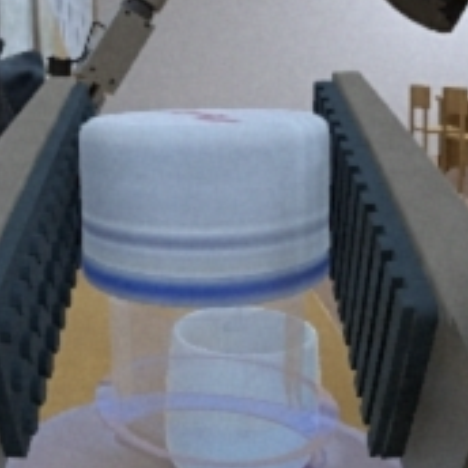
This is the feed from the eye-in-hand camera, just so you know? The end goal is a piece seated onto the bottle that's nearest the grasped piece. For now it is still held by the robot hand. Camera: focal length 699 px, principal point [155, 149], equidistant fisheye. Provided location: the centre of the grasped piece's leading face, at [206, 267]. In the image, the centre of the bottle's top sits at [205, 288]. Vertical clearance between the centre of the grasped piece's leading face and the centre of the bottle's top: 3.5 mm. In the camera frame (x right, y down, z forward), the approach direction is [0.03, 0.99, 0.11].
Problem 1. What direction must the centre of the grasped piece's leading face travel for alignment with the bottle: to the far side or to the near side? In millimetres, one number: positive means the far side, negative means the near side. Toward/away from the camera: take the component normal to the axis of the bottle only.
2
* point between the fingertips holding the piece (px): [204, 140]
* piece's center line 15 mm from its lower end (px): [204, 159]
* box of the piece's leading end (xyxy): [82, 238, 329, 309]
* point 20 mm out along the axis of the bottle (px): [203, 146]
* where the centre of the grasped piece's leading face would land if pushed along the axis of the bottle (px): [206, 291]
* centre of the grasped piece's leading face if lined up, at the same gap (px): [205, 264]
